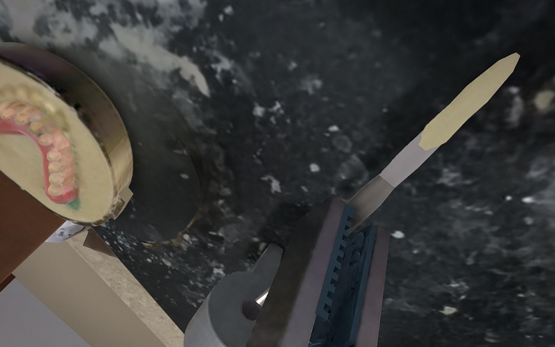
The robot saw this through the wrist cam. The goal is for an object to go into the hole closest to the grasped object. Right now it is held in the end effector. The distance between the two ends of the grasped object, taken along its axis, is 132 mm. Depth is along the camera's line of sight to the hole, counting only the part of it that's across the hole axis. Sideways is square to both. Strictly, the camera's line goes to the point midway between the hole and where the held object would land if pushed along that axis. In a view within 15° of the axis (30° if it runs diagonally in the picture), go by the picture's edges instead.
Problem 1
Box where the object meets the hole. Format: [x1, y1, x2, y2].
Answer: [210, 247, 310, 347]
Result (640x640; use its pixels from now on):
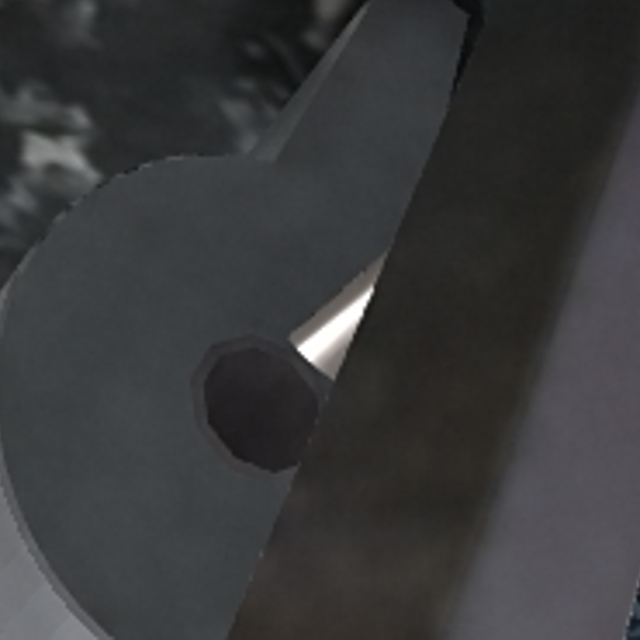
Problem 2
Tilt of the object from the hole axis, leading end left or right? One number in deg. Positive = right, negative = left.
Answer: -2
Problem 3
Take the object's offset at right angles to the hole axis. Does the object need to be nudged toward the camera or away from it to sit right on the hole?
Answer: Away from it
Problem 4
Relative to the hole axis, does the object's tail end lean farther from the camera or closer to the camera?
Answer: Farther
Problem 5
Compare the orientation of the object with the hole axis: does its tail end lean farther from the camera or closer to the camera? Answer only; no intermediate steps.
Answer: Farther
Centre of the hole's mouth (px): (263, 408)
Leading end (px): (320, 362)
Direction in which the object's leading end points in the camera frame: [-0.57, 0.70, 0.43]
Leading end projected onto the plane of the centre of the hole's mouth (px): (200, 493)
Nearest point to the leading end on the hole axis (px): (383, 276)
